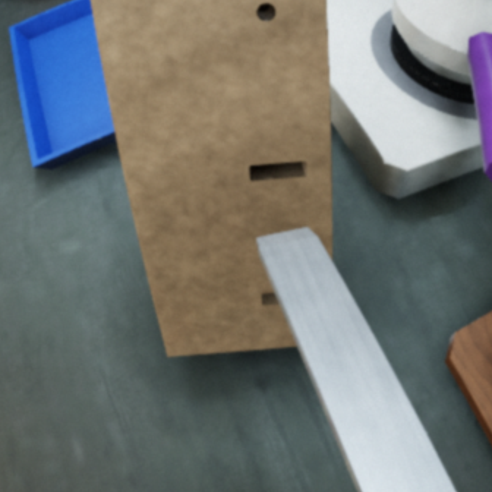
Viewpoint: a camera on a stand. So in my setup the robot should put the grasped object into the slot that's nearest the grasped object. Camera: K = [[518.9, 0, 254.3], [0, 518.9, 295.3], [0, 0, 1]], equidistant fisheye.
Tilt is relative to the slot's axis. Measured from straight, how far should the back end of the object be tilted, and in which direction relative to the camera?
9°, toward the camera

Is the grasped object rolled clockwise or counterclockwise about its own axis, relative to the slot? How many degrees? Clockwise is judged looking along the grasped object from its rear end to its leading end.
0°
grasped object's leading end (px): (282, 233)
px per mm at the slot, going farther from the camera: 3.2

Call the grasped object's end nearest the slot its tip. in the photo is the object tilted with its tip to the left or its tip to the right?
left

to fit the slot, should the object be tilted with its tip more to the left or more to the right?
right
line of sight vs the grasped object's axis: 40°

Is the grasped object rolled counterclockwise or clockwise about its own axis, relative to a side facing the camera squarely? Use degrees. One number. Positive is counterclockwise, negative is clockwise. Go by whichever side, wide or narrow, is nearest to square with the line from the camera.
-19
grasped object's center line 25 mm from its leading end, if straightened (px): (292, 298)
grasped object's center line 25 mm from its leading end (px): (319, 307)
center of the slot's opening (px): (278, 171)

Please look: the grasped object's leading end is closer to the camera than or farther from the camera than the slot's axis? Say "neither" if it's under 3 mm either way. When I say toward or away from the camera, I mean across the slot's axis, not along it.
neither

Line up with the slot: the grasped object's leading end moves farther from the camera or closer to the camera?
closer
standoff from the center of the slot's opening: 32.3 mm
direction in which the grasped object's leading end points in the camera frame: [-0.25, -0.67, 0.70]
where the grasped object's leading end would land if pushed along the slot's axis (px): (273, 177)
